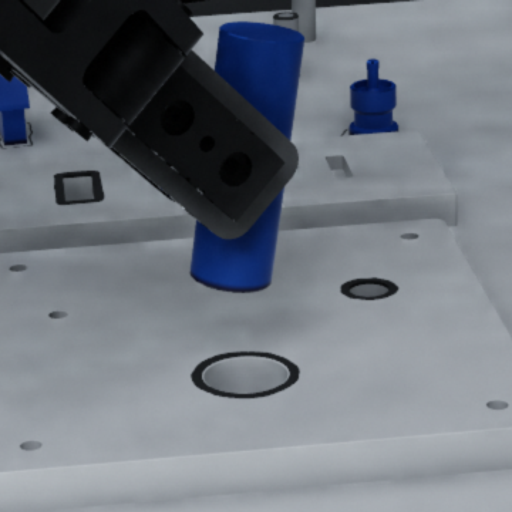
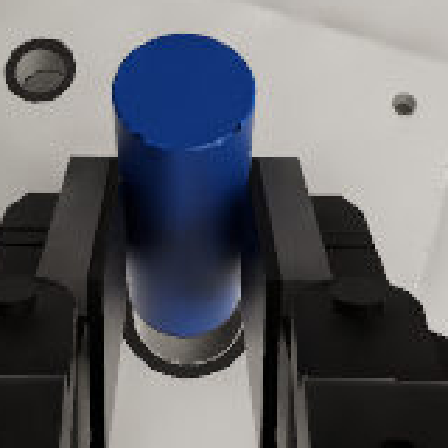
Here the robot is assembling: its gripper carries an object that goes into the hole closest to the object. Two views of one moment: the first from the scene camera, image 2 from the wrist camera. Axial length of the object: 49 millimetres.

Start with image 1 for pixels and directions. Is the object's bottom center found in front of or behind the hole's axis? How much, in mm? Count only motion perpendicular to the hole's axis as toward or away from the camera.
0.6 mm in front
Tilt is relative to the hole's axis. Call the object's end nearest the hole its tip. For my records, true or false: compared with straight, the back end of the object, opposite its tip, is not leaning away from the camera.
False
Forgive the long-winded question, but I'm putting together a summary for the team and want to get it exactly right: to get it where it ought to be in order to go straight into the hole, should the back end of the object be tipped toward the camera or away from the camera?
Toward
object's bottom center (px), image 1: (230, 279)
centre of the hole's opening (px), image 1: (245, 374)
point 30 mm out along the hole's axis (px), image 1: (239, 233)
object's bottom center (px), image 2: (184, 286)
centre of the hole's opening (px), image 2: (188, 310)
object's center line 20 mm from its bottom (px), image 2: (184, 217)
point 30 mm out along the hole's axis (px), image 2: (186, 251)
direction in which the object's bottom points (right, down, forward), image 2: [0.00, 0.58, 0.81]
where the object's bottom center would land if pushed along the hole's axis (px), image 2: (186, 324)
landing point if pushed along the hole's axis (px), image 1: (234, 376)
